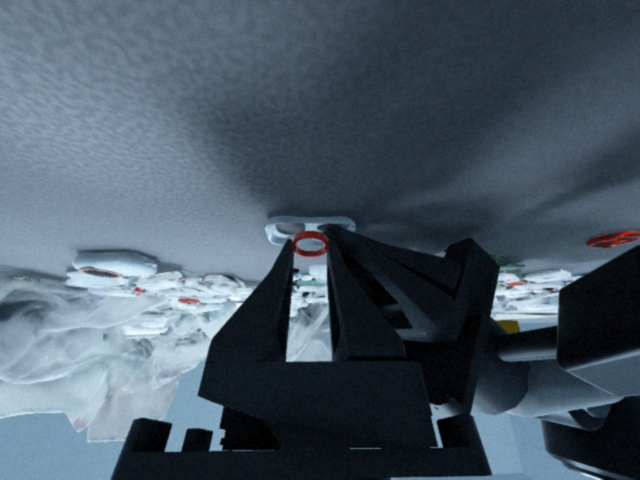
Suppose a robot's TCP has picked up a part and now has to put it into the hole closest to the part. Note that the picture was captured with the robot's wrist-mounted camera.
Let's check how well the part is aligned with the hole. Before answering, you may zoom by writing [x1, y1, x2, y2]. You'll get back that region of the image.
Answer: [220, 140, 390, 310]
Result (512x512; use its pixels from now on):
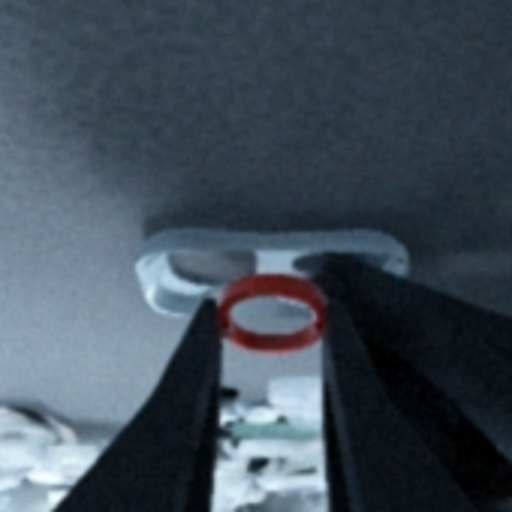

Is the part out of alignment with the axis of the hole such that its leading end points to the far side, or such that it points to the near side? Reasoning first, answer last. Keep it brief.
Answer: If it were straight, the part would be seen about 70° from end-on
It's seen about 63° from end-on
Its rear end leans 70 - 63 = 7° to the near side, so its leading end points to the far side
Answer: far side

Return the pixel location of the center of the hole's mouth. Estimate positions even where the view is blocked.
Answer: (272, 285)

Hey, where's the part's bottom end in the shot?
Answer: (272, 307)

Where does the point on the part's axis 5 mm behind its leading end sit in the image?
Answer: (271, 330)

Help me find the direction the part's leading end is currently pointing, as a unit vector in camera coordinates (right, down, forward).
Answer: [-0.01, -0.88, 0.47]

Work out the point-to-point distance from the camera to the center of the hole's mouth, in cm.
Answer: 15.6 cm

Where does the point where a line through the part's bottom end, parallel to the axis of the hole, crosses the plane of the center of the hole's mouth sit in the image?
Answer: (272, 282)
